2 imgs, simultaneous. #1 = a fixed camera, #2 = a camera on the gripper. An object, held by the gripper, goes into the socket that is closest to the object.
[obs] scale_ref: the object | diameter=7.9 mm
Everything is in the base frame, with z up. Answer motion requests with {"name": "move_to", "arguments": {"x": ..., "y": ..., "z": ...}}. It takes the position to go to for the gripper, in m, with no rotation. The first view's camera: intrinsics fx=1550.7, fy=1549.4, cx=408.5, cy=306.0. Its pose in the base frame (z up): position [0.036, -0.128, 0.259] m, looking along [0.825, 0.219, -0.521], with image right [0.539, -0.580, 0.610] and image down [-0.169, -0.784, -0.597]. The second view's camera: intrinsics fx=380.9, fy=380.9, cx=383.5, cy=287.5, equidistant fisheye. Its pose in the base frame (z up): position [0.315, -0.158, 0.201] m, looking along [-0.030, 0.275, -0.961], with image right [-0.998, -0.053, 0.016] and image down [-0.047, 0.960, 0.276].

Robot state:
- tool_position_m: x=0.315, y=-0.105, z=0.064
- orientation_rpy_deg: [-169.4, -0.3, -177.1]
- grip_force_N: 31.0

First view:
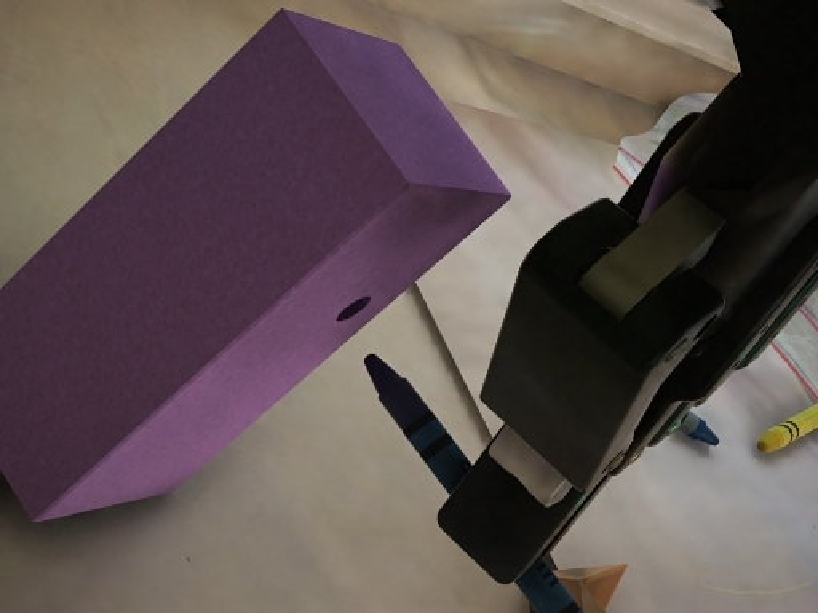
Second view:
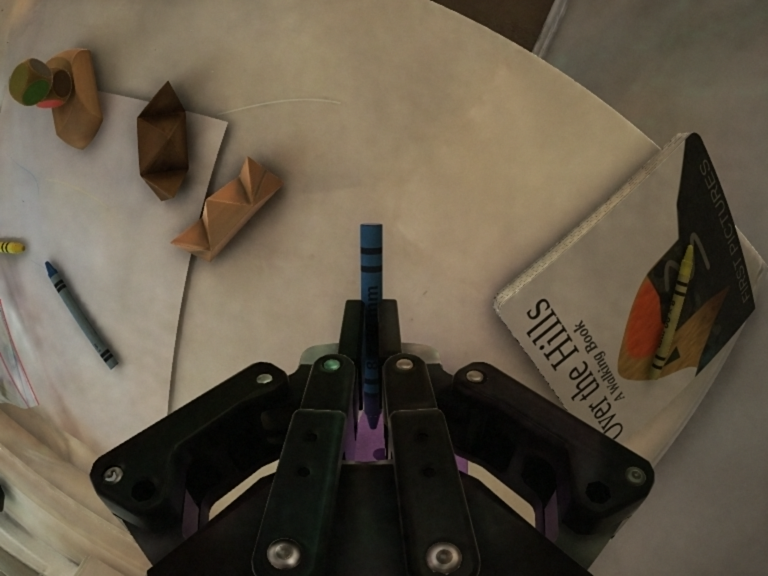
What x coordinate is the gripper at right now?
0.315 m

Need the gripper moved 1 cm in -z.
{"name": "move_to", "arguments": {"x": 0.315, "y": -0.105, "z": 0.054}}

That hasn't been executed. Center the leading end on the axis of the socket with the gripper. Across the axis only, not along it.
{"name": "move_to", "arguments": {"x": 0.310, "y": -0.105, "z": 0.071}}
